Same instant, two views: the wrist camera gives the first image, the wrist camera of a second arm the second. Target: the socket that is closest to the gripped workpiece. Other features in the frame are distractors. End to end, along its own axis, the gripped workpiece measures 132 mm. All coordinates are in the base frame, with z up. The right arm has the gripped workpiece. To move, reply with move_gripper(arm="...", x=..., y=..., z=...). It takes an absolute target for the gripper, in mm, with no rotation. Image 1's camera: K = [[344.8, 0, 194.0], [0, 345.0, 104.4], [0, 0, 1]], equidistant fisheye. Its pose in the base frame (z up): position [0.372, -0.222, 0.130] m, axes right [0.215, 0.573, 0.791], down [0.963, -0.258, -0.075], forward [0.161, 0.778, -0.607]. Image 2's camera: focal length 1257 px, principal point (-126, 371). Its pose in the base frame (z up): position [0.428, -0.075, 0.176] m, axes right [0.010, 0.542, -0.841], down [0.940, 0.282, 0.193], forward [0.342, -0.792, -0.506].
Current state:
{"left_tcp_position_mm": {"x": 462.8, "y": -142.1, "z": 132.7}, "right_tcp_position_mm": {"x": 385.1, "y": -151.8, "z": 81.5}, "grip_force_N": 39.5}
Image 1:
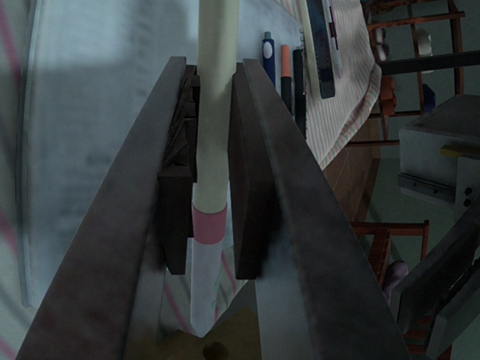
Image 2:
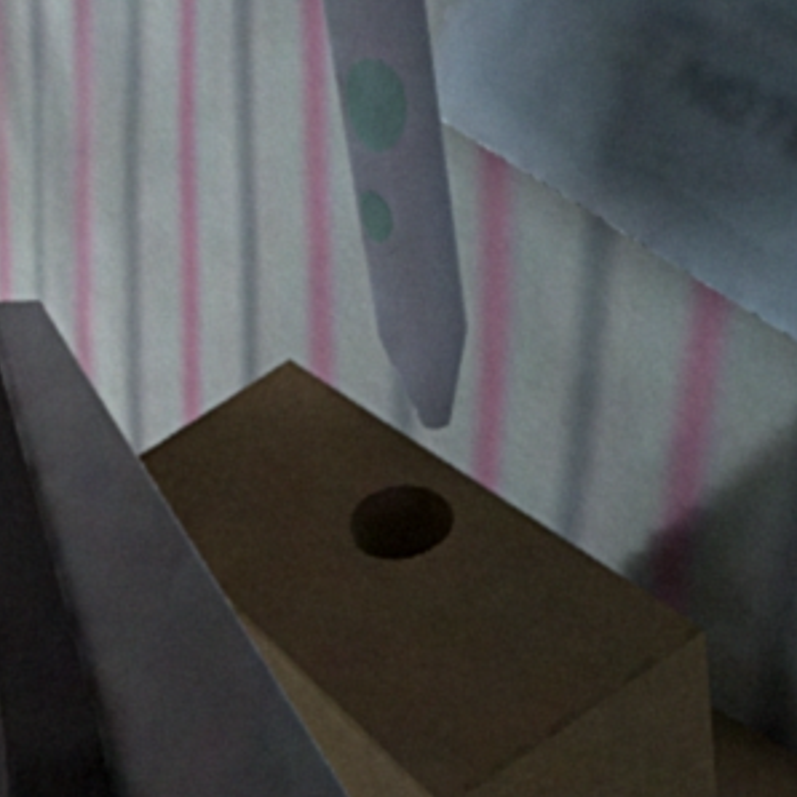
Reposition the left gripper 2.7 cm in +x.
move_gripper(arm="left", x=489.8, y=-142.1, z=132.7)

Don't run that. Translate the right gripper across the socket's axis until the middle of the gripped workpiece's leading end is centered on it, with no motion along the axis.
move_gripper(arm="right", x=389.4, y=-151.4, z=89.8)

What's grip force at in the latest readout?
39.5 N
